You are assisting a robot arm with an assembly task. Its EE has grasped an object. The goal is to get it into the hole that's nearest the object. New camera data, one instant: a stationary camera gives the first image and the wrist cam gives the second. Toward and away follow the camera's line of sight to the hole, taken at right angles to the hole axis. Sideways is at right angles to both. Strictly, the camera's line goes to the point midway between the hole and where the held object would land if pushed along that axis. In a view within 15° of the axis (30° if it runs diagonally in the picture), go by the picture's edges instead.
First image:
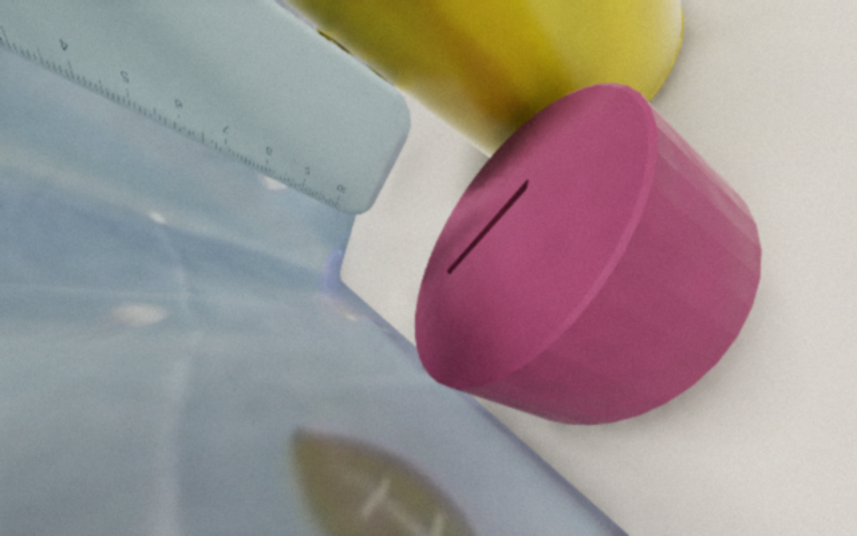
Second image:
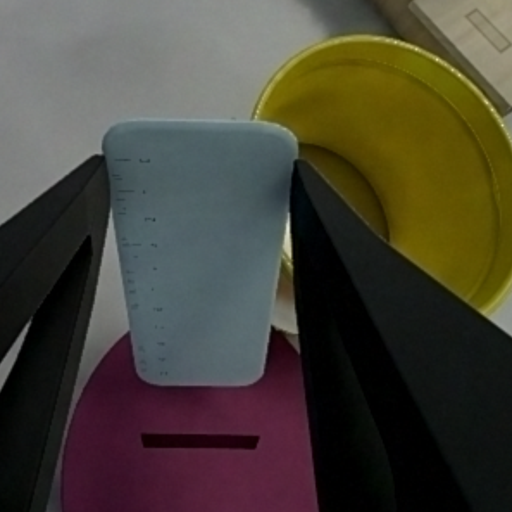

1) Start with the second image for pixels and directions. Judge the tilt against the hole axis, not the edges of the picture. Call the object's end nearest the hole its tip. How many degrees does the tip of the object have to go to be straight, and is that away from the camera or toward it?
3°, toward the camera

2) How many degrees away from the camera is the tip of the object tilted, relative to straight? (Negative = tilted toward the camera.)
3°

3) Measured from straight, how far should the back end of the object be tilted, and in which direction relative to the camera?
3°, away from the camera

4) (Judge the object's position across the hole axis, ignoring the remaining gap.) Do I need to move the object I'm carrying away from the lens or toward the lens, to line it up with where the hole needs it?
I need to move it toward the lens.
